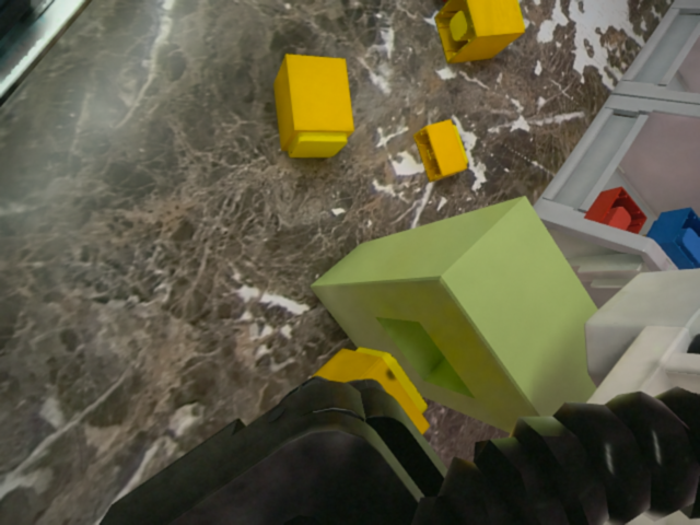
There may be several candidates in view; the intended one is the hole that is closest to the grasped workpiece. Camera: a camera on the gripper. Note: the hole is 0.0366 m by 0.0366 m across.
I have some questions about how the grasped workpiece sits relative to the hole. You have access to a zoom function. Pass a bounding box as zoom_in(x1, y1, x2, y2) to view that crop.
zoom_in(320, 220, 530, 430)
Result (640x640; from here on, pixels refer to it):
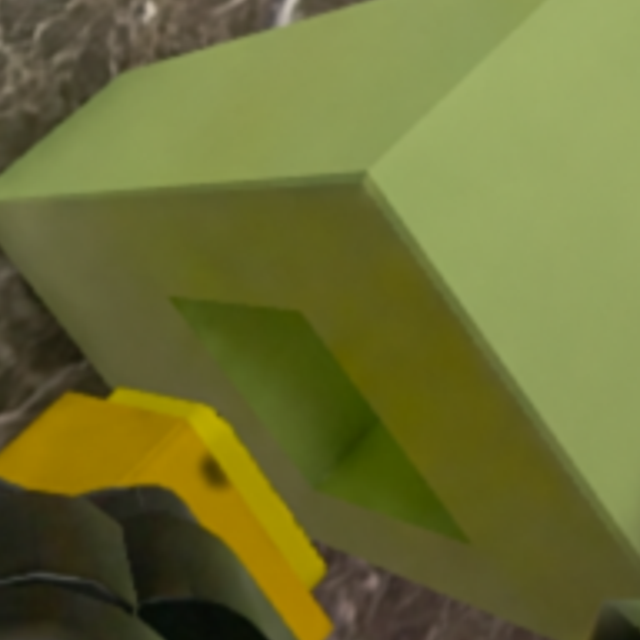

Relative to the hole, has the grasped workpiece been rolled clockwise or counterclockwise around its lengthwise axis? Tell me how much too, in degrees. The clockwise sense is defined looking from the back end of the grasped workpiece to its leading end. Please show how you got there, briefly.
Across its leading end, its midline runs from [159, 393] to [273, 555]
Matched to the hole, that would run from [158, 393] to [275, 556]
So it's rolled about 2° clockwise
Final answer: 2° clockwise

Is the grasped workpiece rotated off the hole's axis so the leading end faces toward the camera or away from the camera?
Away

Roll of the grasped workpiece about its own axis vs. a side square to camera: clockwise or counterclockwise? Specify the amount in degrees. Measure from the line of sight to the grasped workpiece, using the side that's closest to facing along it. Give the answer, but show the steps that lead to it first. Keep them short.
Across its leading end, its midline runs from [159, 393] to [273, 555]
Square to the camera, that would run from [143, 398] to [295, 556]
So it's rolled about 28° clockwise
Final answer: 28° clockwise

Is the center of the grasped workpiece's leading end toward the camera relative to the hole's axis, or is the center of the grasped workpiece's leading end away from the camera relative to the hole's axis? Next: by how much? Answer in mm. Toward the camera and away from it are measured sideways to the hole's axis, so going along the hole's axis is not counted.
1.3 mm toward
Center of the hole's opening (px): [307, 410]
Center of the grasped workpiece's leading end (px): [217, 475]
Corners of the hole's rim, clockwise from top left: [166, 296], [300, 310], [473, 546], [313, 489]
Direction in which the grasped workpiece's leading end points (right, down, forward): [0.71, -0.58, 0.40]
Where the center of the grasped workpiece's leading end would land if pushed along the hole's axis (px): [296, 395]
